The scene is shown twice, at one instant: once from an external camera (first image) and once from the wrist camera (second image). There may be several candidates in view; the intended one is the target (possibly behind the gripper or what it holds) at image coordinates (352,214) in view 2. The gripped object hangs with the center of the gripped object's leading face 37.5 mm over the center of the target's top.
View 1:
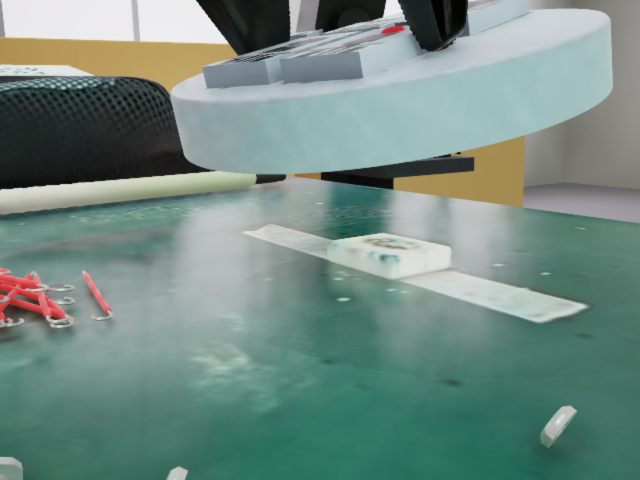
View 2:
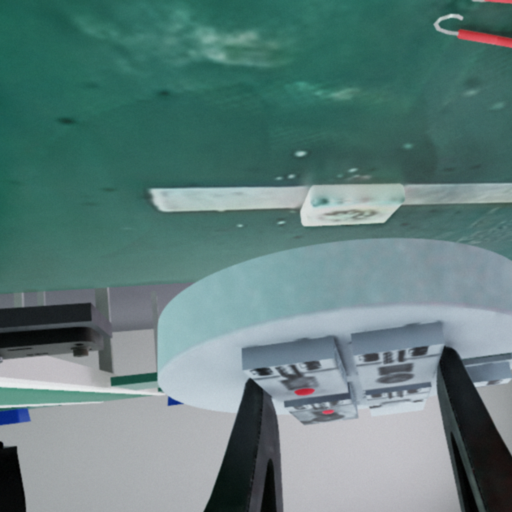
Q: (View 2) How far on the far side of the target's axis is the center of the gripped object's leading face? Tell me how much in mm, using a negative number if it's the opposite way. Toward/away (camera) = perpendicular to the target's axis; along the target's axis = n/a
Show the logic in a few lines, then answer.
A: View 2: leading end at [350, 328], target at [352, 214]
View 1: leading end at [385, 107], target at [387, 243]
Let g be the gap along the axis, d the offset away from view 2's camera, and s the offset to the right in view 2
s ≈ -5.0 mm
In view 2 it looks 33.1 mm out along the axis: 0.95 g + 0.31 d = 33.1
In view 1 it looks -0.3 mm across the axis (right is positive): 0.56 d - 0.83 s = -0.3
Solving: g = 37.4 mm, d = -7.9 mm
=> -7.9
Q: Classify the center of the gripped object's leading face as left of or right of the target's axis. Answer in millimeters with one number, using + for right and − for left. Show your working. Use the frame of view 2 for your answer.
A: Leading end at [350, 328], target at [352, 214]
Gap along the axis ≈ 37.5 mm
Pushed straight on, it lands at [335, 209]
Its miss has a component of 15.7 px left
Scale that way ≈ 3.15 px/mm
Offset = 15.7 / 3.15 = 5.0 mm
=> -5.0
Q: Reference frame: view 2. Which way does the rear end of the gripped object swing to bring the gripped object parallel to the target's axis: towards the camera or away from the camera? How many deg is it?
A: away, 14°
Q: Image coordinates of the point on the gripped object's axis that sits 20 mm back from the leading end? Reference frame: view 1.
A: [374, 27]
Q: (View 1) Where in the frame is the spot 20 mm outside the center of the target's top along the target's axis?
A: [387, 172]
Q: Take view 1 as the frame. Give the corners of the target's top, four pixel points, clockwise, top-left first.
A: [323, 240], [384, 231], [455, 246], [390, 257]
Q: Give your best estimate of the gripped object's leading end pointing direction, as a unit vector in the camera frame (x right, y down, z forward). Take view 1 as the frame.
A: [0.17, 0.92, 0.36]
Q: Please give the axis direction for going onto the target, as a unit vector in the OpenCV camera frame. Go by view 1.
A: [0.02, 0.98, 0.19]
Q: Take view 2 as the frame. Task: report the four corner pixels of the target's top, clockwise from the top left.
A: [312, 203], [408, 200], [385, 224], [299, 227]
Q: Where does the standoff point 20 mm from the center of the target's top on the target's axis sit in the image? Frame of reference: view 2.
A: [359, 274]
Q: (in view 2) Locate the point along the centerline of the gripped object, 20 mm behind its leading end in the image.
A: [358, 394]
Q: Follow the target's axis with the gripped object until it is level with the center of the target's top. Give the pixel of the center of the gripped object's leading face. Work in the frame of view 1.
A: [386, 249]
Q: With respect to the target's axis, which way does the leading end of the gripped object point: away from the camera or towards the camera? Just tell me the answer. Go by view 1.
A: away
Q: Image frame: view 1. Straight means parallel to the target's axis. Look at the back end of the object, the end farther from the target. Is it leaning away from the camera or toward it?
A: Toward it
